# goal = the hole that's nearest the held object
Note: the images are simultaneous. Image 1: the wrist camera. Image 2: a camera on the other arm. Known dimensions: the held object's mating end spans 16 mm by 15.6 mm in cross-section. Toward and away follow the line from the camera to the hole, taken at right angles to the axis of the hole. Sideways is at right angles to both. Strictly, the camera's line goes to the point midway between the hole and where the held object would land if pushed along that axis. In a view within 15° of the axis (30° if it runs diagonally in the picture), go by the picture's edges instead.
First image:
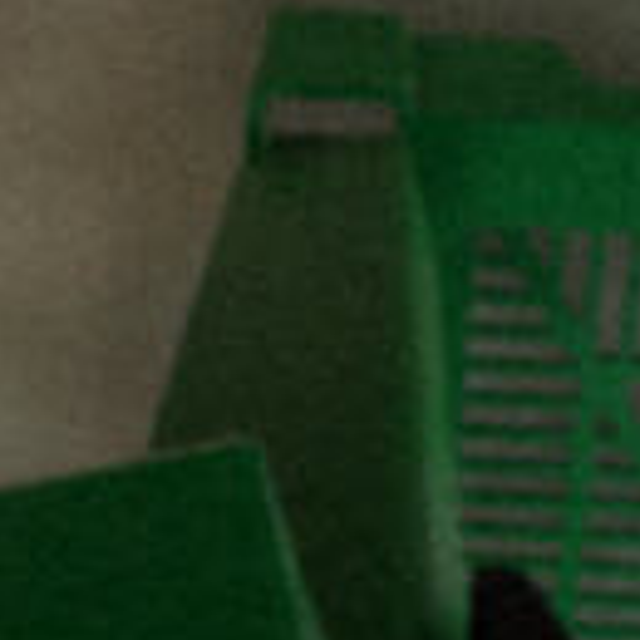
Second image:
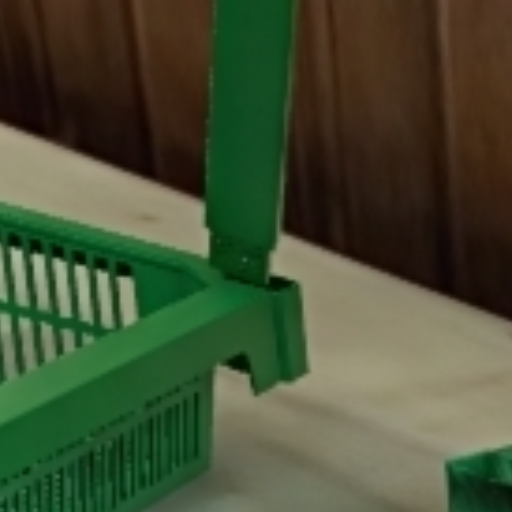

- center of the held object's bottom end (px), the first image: (342, 207)
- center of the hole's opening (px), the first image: (326, 164)
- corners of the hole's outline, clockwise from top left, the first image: (259, 95), (401, 104), (392, 231), (254, 222)
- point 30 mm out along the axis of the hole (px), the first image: (314, 290)
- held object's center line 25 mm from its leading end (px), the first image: (336, 273)
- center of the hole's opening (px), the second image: (258, 279)
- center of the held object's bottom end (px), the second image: (239, 269)
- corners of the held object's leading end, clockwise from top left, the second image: (213, 250), (271, 271), (266, 287), (207, 266)
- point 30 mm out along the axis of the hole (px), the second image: (245, 168)
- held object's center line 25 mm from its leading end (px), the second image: (245, 182)
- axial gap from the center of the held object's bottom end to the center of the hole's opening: 2 mm
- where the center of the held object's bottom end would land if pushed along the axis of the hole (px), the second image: (240, 276)
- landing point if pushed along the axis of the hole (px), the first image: (342, 199)
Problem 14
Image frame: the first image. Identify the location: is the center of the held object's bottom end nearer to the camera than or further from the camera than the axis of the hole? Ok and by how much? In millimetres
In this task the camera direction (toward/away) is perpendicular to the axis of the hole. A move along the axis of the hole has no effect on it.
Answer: 4 mm further
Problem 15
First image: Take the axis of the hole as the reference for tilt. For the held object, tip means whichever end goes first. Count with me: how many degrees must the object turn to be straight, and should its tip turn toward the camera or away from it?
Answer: 11 degrees, toward the camera.
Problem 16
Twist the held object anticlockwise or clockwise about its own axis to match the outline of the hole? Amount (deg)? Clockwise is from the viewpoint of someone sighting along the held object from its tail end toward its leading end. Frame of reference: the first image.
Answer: 16° clockwise
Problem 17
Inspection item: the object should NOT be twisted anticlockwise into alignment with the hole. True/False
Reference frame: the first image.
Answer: True
